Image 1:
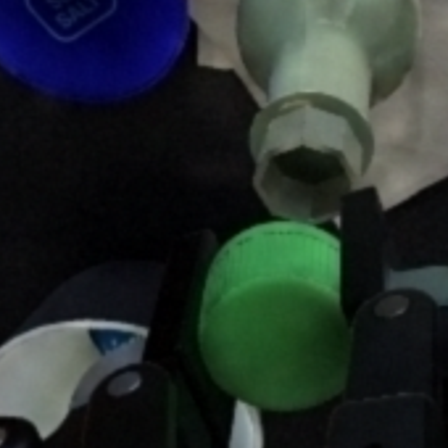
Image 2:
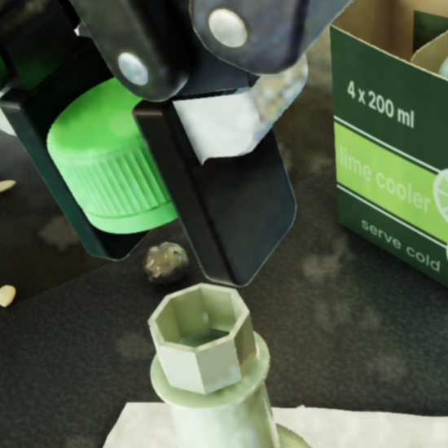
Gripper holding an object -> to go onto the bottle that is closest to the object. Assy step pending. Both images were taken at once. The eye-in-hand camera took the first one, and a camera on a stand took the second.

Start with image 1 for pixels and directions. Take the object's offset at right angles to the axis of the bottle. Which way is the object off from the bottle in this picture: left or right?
left
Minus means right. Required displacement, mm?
-1 mm
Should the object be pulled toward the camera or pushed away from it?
pushed
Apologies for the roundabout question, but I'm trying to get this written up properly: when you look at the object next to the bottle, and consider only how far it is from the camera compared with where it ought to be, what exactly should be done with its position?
Move it farther from the camera
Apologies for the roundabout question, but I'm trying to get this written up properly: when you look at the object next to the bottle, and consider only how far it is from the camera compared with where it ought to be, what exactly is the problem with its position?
It's too close to the camera
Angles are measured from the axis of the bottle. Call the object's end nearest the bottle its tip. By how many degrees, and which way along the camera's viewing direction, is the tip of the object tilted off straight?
11° away from the camera
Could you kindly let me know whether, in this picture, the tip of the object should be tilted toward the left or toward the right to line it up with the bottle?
The tip should be tilted toward the right.
